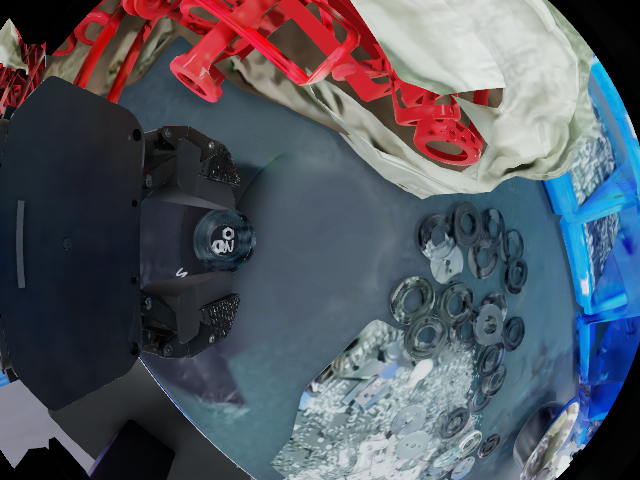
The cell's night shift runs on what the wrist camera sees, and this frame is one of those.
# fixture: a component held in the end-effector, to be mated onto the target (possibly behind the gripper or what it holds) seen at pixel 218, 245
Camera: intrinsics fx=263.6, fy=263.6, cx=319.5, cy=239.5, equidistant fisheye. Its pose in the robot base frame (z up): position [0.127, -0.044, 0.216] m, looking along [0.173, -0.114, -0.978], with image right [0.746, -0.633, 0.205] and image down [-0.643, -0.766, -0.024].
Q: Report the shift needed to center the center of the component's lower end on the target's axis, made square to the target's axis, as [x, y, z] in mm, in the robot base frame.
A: [-7.0, 0.7, 0.0]
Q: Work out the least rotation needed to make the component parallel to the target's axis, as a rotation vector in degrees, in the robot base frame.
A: [2, 3, 0]
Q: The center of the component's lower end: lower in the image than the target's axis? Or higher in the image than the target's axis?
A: Higher
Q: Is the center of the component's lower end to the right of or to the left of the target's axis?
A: Right
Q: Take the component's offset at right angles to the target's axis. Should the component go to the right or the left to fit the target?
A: It should go to the left.
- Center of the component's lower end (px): [225, 240]
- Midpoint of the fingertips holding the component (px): [231, 240]
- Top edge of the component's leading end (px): [225, 208]
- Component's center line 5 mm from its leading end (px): [223, 240]
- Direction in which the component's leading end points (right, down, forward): [-0.13, 0.02, 0.99]
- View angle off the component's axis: 13 deg
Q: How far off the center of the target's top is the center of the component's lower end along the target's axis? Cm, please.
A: Can't tell exactly from nearly end-on: about 0.00 to 1.70 cm. A side view would help.
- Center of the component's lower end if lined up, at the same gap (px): [217, 245]
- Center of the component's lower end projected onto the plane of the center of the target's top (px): [225, 240]
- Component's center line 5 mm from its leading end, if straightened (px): [224, 240]
